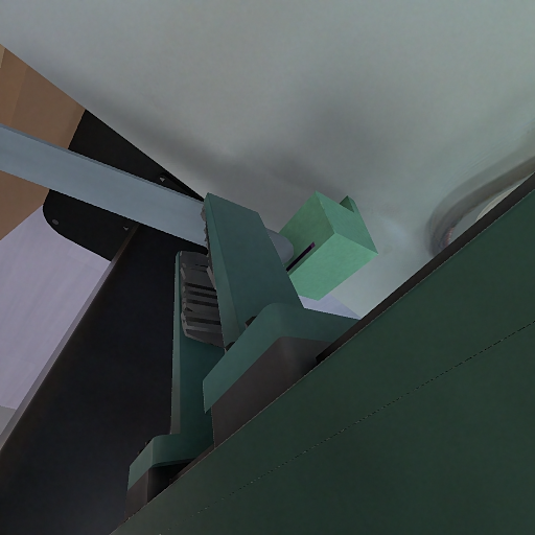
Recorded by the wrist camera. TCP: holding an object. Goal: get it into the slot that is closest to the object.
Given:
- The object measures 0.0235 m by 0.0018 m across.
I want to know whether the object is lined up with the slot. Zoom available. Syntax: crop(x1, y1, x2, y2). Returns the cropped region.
crop(80, 130, 360, 410)
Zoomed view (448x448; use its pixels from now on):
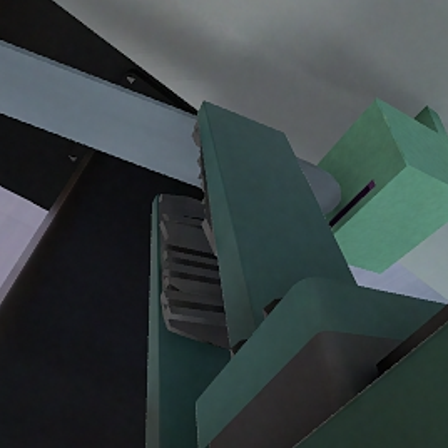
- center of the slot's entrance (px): [345, 210]
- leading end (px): [334, 205]
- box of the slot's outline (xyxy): [322, 184, 370, 234]
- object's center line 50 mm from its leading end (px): [199, 154]
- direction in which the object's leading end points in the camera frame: [0.81, 0.28, 0.52]
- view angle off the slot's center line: 53 degrees
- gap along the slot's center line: 0.7 mm
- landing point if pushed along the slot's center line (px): [336, 206]
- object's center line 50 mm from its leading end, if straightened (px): [199, 155]
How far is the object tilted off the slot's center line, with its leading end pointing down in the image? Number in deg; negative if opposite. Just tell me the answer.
0
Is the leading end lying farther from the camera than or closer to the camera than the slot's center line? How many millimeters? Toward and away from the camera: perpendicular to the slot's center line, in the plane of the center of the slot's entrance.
farther, 5.6 mm
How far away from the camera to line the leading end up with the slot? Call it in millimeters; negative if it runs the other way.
-5.6
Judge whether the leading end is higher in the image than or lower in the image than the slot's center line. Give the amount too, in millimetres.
higher, 0.3 mm
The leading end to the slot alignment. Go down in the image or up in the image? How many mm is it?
down, 0.3 mm
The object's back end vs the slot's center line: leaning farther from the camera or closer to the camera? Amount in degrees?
farther, 1 degree
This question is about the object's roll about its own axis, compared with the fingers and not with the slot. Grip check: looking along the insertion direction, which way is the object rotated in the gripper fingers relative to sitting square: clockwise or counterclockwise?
Clockwise
